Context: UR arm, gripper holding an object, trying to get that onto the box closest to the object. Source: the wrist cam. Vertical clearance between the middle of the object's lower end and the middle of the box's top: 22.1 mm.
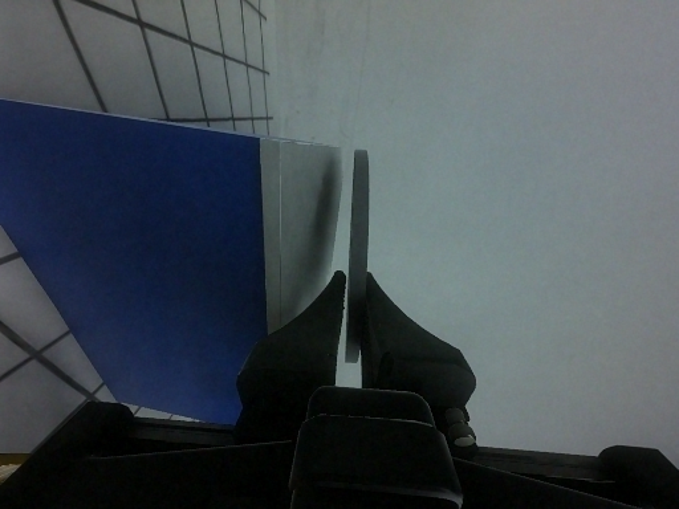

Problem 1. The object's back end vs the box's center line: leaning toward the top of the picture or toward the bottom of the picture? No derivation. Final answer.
up
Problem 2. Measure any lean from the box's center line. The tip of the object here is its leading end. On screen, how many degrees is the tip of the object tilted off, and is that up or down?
7°, down
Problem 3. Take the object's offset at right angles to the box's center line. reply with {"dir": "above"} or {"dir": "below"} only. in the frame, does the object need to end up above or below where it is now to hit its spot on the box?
{"dir": "below"}
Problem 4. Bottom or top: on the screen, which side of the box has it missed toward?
top
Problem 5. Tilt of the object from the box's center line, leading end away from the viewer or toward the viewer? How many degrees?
1° toward
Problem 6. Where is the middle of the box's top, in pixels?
[321, 262]
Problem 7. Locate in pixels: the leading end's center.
[349, 255]
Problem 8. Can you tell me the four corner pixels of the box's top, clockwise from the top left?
[280, 139], [347, 147], [329, 284], [280, 448]
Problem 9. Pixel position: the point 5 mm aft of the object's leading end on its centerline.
[355, 255]
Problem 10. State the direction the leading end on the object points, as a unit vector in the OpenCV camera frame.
[-1.00, -0.05, 0.04]
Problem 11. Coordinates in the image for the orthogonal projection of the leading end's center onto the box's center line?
[347, 267]
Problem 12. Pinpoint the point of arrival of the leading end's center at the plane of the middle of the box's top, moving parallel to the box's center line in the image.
[322, 250]
